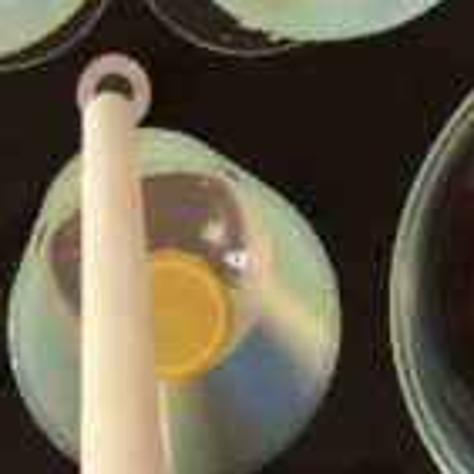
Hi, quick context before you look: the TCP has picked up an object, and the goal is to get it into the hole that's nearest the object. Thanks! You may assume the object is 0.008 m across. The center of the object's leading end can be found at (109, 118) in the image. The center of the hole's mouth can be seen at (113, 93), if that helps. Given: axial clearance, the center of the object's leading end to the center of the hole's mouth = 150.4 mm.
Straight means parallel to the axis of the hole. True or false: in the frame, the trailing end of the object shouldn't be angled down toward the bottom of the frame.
True
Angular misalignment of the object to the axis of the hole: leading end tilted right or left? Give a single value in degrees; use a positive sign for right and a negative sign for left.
-1.1
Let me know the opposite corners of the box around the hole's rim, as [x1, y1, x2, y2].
[92, 72, 134, 115]
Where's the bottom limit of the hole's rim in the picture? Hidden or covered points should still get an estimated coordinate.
(113, 115)
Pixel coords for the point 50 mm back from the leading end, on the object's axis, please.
(113, 228)
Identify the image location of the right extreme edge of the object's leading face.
(135, 118)
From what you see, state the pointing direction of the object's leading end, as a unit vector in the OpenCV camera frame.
[0.04, -0.51, 0.86]
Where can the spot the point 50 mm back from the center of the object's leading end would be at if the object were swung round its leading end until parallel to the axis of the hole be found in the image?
(108, 134)
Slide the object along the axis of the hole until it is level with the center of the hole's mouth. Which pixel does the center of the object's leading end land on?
(110, 91)
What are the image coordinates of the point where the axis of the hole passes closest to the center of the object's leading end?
(114, 121)
